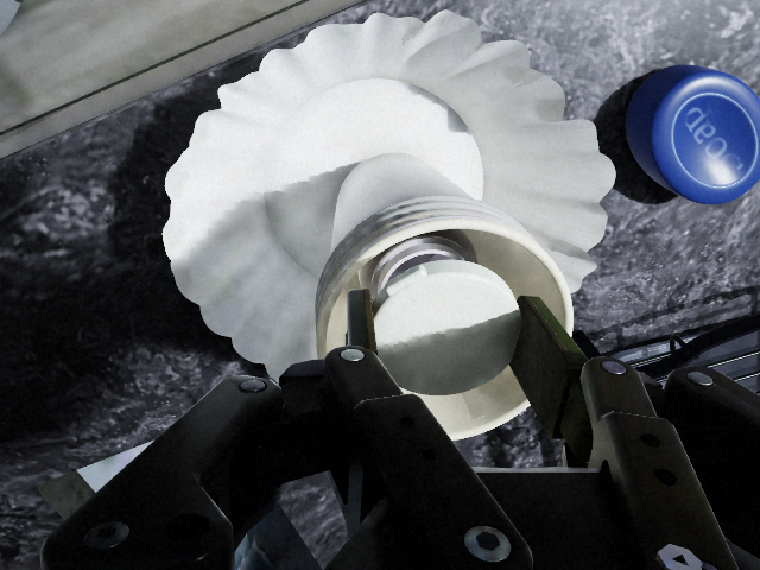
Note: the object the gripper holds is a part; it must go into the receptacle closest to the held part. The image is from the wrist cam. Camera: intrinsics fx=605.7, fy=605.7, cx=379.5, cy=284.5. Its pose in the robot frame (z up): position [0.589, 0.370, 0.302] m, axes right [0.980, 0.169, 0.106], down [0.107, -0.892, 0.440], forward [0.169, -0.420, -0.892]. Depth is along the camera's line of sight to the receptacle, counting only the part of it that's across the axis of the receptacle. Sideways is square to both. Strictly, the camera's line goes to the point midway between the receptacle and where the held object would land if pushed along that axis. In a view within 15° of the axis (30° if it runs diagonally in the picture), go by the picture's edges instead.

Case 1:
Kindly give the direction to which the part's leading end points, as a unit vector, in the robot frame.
[0.03, 0.13, -0.99]
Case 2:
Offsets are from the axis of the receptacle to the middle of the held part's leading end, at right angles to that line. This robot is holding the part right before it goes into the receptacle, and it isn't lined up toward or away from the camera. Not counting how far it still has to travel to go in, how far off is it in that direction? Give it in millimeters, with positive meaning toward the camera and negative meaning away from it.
+18.6 mm
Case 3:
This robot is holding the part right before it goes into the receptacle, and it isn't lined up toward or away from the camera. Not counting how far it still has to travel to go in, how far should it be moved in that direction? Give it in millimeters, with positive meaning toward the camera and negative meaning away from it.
-18.6 mm
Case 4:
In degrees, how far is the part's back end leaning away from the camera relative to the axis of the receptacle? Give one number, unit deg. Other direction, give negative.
6
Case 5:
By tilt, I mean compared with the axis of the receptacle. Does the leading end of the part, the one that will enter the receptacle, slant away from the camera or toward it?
toward
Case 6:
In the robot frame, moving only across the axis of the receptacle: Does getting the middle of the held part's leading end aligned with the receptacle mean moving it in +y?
No
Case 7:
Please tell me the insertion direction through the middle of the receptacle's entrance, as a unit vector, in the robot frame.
[0.00, 0.00, -1.00]
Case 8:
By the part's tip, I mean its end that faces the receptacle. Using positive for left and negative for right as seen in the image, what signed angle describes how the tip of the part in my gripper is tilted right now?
-5°
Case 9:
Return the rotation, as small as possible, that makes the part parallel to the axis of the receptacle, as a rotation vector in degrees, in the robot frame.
[-8, 2, 0]
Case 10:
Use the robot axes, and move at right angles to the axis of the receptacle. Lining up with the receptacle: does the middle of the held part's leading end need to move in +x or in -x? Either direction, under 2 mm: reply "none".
+x
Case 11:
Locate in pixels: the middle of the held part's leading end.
(442, 323)
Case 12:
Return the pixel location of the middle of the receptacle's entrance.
(447, 342)
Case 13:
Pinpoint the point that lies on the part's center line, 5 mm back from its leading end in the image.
(444, 334)
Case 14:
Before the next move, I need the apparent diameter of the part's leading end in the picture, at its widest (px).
151 px
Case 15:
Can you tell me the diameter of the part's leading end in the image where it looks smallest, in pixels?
119 px
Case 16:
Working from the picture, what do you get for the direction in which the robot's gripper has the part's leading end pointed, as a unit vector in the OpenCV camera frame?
[-0.06, -0.55, 0.83]
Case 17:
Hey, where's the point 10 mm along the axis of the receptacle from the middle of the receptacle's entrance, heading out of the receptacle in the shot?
(454, 358)
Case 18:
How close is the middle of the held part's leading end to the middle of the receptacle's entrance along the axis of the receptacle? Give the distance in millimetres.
17.8 mm
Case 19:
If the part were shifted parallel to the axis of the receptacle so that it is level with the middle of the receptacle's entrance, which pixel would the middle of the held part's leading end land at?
(431, 295)
